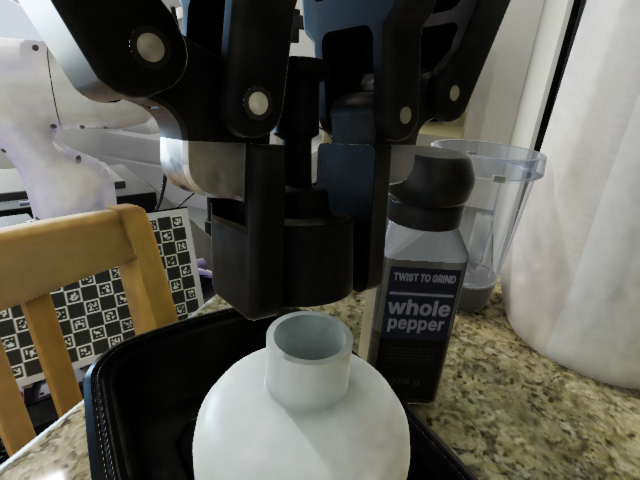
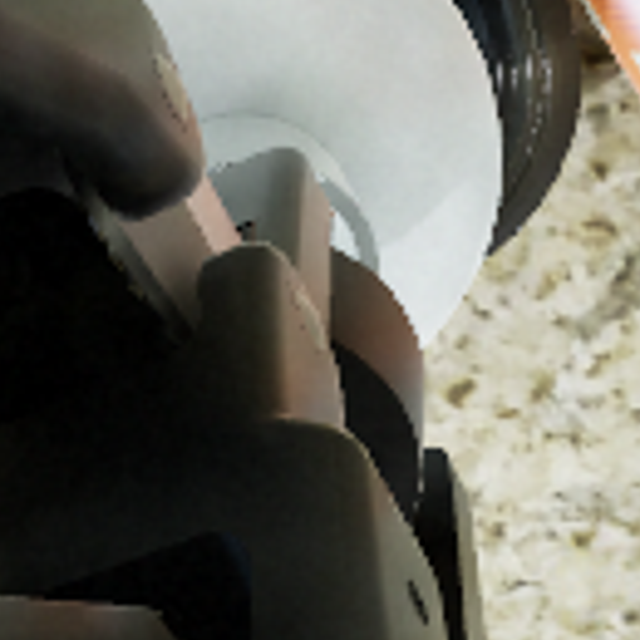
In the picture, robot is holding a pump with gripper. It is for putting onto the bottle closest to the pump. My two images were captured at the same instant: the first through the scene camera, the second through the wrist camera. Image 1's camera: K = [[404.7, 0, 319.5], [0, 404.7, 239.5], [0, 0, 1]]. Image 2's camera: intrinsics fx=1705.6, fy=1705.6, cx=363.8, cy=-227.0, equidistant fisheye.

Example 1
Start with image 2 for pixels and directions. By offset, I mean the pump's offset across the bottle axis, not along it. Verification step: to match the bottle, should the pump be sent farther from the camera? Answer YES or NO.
NO

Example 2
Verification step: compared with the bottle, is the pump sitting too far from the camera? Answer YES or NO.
YES

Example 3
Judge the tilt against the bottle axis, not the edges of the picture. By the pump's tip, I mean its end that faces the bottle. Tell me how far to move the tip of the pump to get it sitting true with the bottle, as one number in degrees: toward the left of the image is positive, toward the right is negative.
12°

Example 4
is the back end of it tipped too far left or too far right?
left

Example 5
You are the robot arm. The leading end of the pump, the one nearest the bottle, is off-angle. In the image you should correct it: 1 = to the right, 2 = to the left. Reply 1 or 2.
2

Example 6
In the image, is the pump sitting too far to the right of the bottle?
No

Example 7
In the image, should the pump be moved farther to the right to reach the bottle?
Yes

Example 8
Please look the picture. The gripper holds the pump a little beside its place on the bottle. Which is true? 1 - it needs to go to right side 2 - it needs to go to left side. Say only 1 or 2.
1
